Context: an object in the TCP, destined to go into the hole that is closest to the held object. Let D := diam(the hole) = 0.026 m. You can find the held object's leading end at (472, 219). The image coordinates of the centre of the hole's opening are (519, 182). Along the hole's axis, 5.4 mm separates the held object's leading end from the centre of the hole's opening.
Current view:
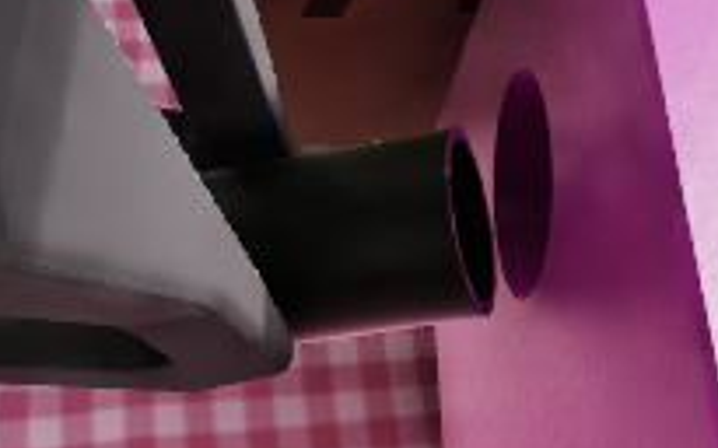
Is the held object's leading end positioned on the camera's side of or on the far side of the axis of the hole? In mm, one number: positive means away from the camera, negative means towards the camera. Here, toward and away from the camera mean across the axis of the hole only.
0
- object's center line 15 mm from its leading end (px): (345, 240)
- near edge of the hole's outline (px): (552, 180)

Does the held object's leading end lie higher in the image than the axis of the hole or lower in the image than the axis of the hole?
lower
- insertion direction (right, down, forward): [0.99, 0.03, 0.16]

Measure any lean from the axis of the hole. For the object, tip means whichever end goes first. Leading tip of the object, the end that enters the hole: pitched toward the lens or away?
Toward the lens

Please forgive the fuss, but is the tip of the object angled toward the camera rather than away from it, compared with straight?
Yes
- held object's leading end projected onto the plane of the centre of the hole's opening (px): (519, 220)

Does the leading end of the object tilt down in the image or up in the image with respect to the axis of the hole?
up
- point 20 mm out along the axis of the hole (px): (341, 179)
